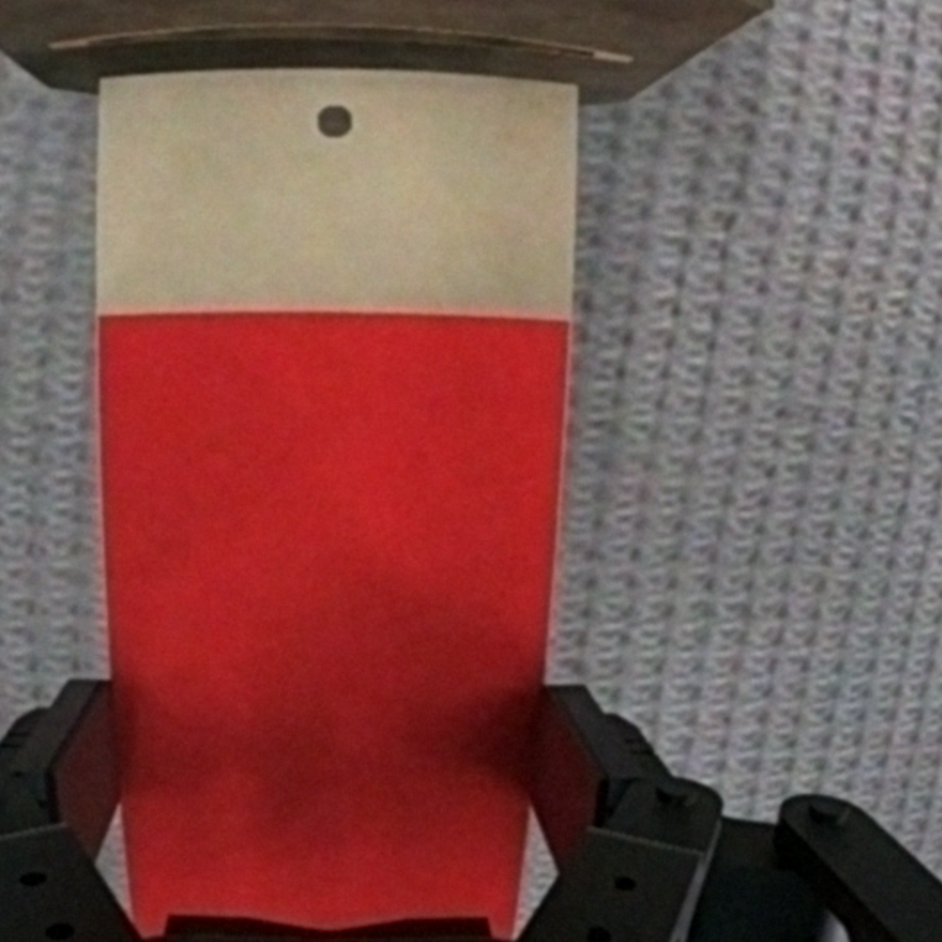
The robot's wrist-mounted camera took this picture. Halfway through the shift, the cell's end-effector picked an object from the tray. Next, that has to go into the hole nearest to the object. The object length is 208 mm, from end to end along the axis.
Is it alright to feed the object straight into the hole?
Yes. It's lined up and straight, so slide it straight in.

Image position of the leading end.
(339, 68)

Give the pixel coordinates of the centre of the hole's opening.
(341, 31)

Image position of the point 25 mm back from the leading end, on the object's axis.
(335, 234)

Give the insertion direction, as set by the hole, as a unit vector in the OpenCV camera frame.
[0.02, -0.95, -0.32]

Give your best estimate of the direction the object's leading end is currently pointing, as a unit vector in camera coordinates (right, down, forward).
[0.02, -0.95, -0.32]

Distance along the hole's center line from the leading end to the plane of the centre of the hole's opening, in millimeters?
5.3 mm

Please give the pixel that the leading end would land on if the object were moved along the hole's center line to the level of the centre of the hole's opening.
(340, 35)

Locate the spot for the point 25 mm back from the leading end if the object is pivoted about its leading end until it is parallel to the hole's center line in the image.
(335, 234)
